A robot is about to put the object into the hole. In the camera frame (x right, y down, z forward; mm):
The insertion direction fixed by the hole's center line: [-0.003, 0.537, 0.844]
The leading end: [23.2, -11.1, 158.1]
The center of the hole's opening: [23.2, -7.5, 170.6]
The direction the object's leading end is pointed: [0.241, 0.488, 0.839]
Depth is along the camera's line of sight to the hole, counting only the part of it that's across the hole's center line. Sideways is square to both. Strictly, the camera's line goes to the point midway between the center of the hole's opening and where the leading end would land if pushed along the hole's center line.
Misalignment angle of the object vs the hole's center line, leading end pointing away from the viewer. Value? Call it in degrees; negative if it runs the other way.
6
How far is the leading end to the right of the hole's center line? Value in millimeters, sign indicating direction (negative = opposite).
0.8
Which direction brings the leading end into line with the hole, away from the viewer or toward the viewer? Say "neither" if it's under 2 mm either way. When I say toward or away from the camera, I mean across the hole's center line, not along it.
away
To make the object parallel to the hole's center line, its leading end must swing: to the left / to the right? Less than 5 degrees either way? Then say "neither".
left
